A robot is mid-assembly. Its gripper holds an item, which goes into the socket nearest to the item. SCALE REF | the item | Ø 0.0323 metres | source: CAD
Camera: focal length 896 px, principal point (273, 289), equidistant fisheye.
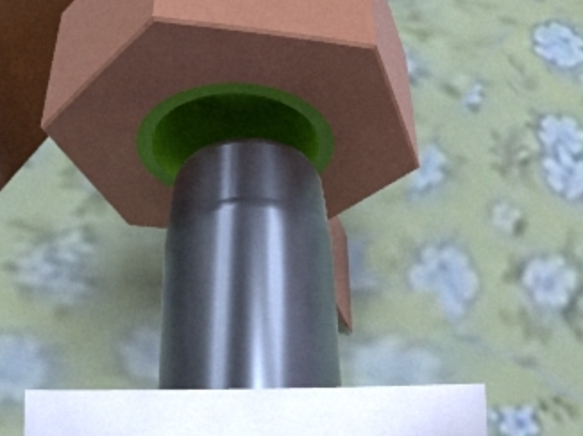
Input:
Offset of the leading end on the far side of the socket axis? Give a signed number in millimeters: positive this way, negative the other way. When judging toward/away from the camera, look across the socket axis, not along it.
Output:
-6.0
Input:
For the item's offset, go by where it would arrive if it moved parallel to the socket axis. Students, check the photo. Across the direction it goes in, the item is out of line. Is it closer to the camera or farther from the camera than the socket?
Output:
Closer
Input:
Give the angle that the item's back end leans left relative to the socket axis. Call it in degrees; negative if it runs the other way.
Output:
-1
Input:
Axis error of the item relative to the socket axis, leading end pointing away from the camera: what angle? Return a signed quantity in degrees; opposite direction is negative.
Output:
2
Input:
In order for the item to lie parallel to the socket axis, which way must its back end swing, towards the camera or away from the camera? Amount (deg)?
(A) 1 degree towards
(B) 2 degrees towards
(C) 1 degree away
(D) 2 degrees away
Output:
D
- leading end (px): (247, 181)
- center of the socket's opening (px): (235, 147)
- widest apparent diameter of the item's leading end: 145 px
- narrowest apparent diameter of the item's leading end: 87 px
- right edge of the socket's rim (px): (319, 149)
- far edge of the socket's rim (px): (234, 194)
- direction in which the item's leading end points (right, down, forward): [-0.02, -0.87, 0.50]
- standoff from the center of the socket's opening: 13.1 mm
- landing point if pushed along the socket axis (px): (247, 130)
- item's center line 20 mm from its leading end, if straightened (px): (246, 267)
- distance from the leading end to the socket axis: 6.6 mm
